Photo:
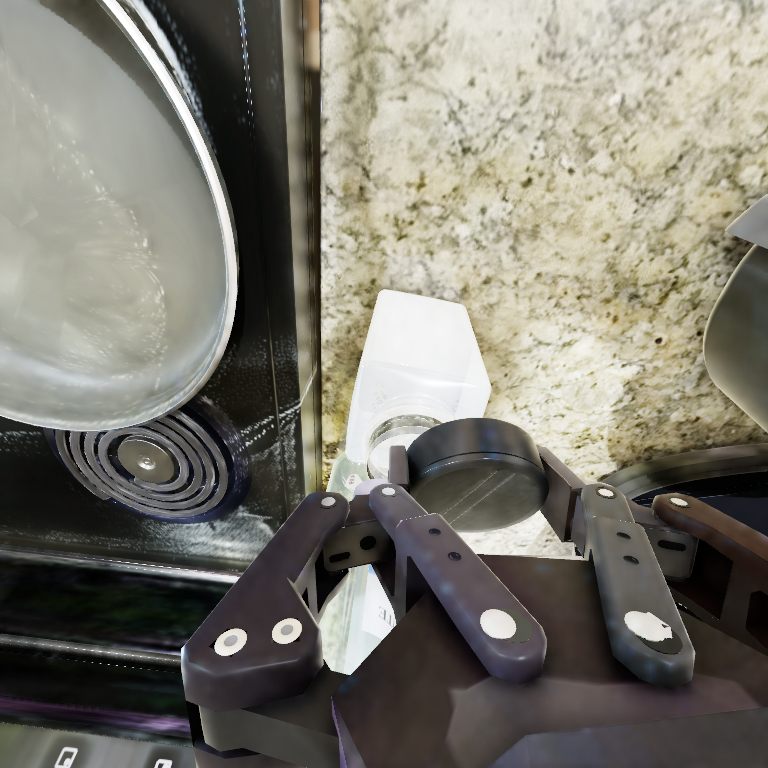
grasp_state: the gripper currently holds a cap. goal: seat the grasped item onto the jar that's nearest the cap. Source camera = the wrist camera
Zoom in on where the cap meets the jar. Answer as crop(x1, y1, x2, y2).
crop(230, 160, 610, 540)
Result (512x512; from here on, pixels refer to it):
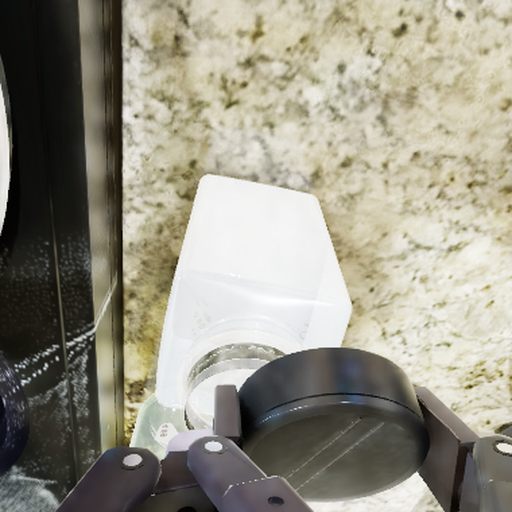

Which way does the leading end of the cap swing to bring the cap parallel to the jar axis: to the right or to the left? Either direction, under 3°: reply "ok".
ok

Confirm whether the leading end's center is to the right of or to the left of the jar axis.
right

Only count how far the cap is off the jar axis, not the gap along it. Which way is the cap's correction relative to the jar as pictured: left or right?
Left

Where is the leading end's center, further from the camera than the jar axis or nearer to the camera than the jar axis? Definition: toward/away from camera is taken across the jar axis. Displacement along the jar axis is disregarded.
nearer

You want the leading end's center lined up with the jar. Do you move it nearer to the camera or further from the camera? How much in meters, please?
further, 0.0204 m

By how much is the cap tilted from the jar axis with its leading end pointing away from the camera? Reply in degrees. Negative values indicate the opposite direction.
-12

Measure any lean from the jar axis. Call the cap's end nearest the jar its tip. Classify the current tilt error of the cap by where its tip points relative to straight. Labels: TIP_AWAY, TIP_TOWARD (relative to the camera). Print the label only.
TIP_TOWARD

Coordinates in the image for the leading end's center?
[321, 404]

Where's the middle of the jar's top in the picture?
[246, 418]

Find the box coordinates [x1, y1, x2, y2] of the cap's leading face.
[234, 346, 412, 450]

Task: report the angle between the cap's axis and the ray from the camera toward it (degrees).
55°

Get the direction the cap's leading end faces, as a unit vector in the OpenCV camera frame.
[0.02, -0.69, 0.73]

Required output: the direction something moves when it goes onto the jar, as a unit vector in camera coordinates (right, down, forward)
[0.07, -0.52, 0.85]

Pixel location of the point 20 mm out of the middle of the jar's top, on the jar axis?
[245, 460]

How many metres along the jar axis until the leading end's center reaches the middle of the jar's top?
0.0166 m

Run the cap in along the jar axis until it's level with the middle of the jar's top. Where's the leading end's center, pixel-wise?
[315, 370]
